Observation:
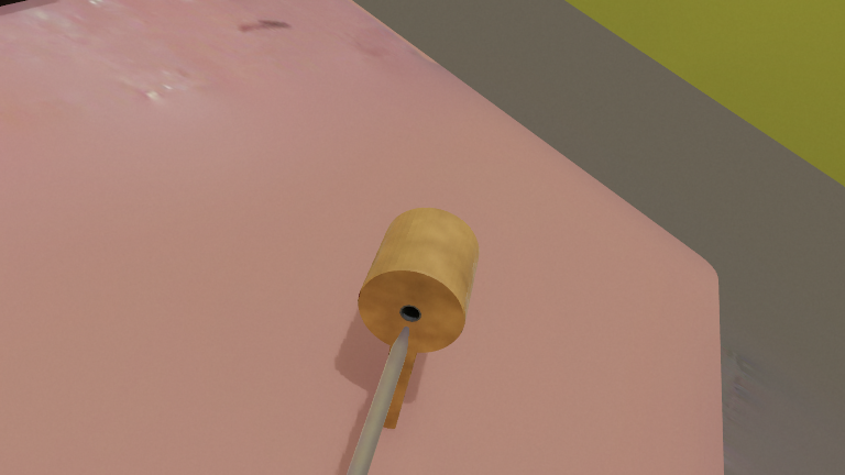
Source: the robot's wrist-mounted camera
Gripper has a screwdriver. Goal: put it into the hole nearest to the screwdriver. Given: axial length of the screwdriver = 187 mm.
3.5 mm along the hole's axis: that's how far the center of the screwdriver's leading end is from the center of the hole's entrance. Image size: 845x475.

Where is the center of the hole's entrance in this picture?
(410, 313)

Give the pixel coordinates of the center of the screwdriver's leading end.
(406, 328)

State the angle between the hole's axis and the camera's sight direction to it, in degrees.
43 degrees

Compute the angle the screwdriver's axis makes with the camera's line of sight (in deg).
46 degrees

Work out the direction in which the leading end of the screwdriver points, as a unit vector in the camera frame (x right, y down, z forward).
[0.21, -0.58, 0.79]

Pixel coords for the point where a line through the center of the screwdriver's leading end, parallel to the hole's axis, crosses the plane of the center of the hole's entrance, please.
(409, 319)

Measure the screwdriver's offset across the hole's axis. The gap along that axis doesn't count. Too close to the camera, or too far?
Too far.

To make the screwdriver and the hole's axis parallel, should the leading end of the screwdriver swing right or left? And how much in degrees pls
left, 1 degree

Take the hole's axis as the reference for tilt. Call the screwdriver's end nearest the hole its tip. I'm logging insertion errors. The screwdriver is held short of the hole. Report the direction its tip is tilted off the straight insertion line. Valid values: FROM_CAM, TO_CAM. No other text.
TO_CAM
